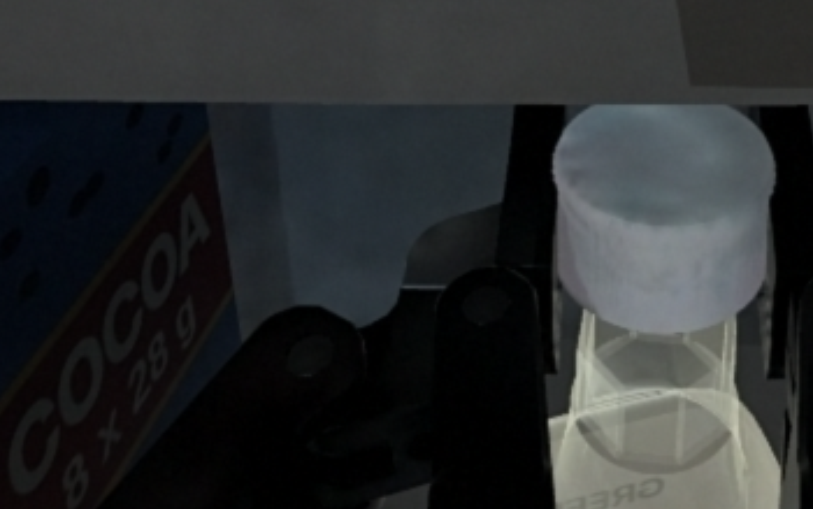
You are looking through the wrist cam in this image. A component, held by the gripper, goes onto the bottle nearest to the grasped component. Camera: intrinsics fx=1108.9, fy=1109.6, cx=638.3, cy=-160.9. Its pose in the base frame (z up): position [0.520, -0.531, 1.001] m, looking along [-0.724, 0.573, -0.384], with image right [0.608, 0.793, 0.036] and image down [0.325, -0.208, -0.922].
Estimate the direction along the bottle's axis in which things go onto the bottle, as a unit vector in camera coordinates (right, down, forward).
[-0.04, 0.92, 0.38]
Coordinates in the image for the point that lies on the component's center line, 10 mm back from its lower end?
[662, 192]
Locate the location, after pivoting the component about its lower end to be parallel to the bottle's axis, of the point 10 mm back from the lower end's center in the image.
[663, 193]
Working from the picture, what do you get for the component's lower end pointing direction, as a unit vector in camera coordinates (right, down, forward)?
[-0.02, 0.93, 0.36]
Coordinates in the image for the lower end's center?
[660, 250]
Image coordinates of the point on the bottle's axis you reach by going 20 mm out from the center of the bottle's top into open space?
[663, 226]
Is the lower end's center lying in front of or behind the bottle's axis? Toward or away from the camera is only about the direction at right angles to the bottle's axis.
In front
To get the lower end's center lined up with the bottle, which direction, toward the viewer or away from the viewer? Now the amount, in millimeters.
4.2 mm away
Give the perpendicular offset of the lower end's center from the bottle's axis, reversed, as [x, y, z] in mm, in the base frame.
[-3.0, 3.0, 0.0]
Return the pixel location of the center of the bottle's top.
[658, 330]
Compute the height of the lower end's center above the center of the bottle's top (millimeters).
19.5
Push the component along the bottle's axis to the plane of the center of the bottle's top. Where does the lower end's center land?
[654, 353]
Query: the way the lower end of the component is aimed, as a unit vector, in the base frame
[0.02, 0.00, -1.00]
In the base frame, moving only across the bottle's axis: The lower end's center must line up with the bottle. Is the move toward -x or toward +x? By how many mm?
3.0 mm -x
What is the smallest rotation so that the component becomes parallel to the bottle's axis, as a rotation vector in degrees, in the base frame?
[0, 1, 0]
